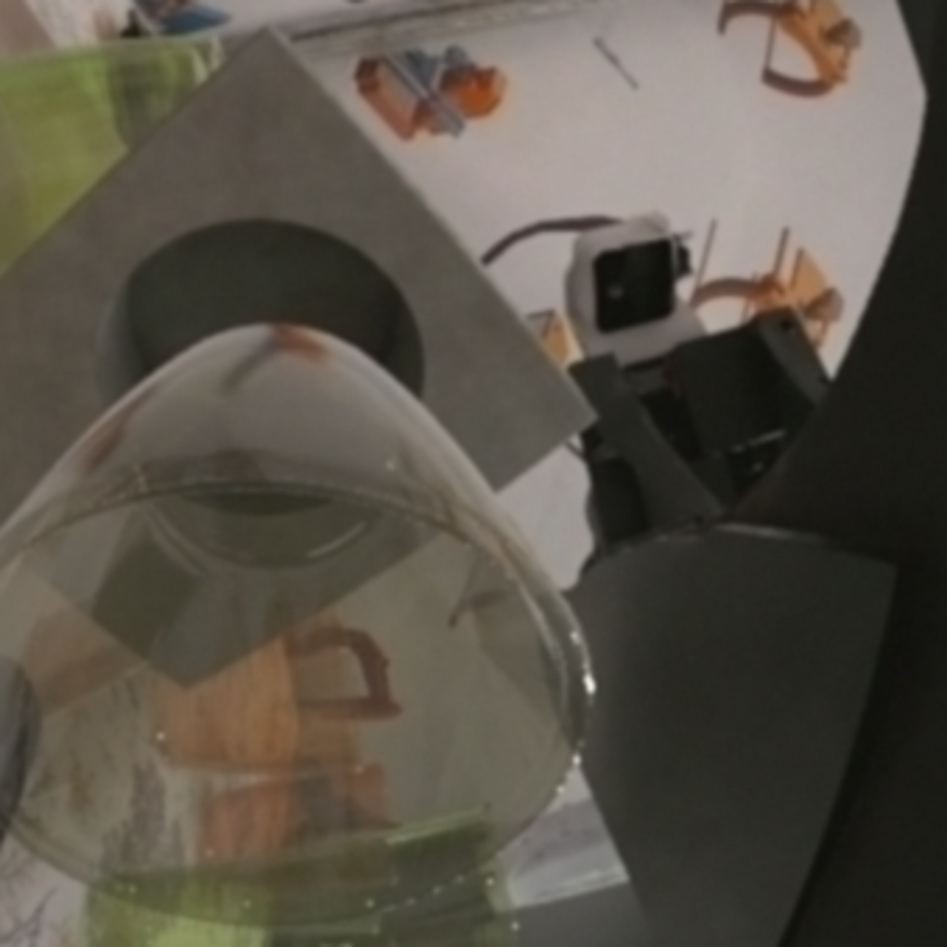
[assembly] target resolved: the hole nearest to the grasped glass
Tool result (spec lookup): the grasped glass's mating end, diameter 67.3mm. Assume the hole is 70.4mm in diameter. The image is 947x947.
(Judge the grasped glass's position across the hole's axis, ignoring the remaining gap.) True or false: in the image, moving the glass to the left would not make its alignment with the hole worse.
True
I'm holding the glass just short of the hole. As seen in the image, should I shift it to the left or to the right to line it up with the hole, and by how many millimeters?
To the left, 3.7 mm
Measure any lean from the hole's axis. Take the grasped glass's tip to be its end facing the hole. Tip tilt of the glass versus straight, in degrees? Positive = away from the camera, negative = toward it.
+6°
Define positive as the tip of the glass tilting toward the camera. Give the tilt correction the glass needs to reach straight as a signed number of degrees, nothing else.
6
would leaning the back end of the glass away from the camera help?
yes
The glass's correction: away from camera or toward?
Toward the camera.
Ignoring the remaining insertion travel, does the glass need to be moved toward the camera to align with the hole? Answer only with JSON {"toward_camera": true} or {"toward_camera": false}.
{"toward_camera": true}
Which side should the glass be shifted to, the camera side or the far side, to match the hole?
The camera side, 6.8 mm.
